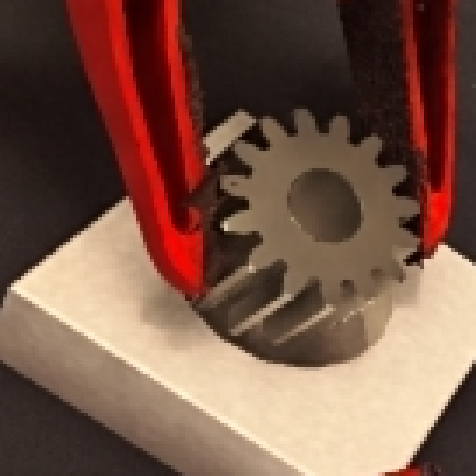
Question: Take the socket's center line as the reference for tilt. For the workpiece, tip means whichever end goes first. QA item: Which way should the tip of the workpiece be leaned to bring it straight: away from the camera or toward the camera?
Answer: The tip should be leaned 15° toward the camera.

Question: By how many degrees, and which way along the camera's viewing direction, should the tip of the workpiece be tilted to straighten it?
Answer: 15° toward the camera

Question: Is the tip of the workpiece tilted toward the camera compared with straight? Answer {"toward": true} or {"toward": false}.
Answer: {"toward": false}

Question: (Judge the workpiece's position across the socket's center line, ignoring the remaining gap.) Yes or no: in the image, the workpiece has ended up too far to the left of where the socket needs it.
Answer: Yes

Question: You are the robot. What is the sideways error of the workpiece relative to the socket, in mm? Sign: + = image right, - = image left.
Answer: -7.3 mm

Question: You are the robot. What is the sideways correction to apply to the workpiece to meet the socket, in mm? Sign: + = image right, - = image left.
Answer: +7.3 mm

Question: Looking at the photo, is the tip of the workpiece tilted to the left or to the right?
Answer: To the left.

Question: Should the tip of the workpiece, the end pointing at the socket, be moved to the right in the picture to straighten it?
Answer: Yes

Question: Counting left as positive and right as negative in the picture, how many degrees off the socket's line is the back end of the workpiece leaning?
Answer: -13°
